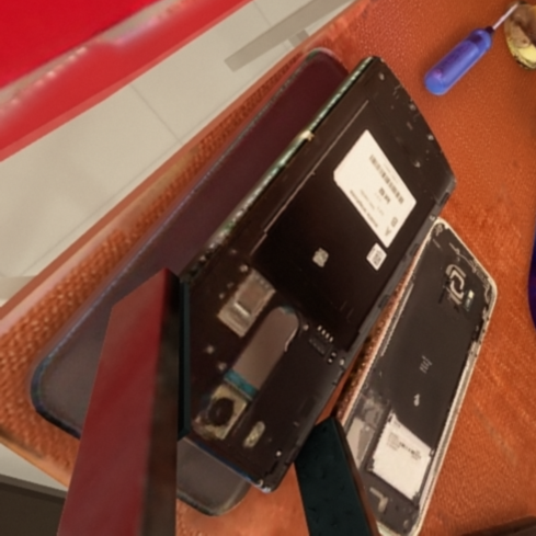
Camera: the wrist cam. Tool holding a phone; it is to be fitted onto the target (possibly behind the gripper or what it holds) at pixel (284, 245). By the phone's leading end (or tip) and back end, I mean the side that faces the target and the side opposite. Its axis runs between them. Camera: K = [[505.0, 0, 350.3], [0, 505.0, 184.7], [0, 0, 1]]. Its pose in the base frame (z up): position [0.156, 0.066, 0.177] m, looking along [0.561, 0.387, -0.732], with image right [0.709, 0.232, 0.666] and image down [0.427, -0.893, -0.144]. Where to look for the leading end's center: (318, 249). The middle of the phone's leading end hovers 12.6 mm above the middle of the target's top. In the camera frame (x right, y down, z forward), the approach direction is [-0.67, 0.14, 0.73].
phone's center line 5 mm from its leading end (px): (326, 250)
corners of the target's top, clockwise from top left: (323, 36), (423, 167), (229, 531), (6, 399)
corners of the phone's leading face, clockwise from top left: (366, 51), (446, 178), (259, 485), (91, 373)
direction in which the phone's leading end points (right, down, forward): [-0.67, 0.00, 0.75]
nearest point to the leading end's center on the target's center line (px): (303, 243)
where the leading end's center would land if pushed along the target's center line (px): (298, 250)
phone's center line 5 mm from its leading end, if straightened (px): (326, 248)
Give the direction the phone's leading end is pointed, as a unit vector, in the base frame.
[-0.05, 0.13, -0.99]
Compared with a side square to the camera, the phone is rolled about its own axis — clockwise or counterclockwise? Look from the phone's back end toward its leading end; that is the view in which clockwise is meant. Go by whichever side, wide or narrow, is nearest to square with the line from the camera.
clockwise
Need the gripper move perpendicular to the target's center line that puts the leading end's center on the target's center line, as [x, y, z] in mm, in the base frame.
[-7.4, -0.4, 0.0]
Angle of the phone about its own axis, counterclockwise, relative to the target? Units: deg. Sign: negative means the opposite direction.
0
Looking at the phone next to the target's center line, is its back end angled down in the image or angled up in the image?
down
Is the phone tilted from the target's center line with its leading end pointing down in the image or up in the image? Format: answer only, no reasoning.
up
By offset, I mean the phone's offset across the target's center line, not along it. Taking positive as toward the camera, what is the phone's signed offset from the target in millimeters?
-6.9 mm
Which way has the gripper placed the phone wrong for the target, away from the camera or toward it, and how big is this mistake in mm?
Away from the camera, 6.9 mm.
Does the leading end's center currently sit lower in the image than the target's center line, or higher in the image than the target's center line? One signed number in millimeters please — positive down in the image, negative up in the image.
+2.7
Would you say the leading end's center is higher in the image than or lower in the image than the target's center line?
lower
